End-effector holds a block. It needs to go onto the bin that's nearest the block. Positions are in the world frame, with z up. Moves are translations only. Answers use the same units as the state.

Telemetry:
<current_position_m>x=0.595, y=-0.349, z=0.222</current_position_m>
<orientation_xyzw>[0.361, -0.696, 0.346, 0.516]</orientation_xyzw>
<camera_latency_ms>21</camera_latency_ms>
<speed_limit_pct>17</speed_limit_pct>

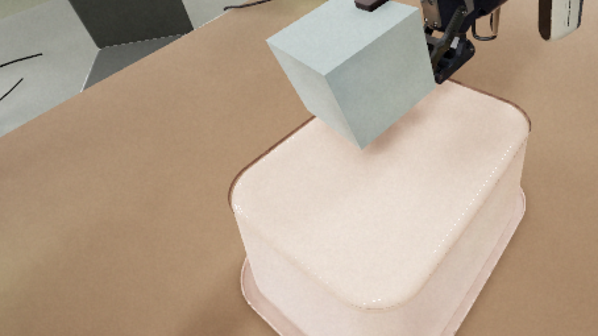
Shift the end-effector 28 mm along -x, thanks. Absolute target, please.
x=0.567, y=-0.349, z=0.222
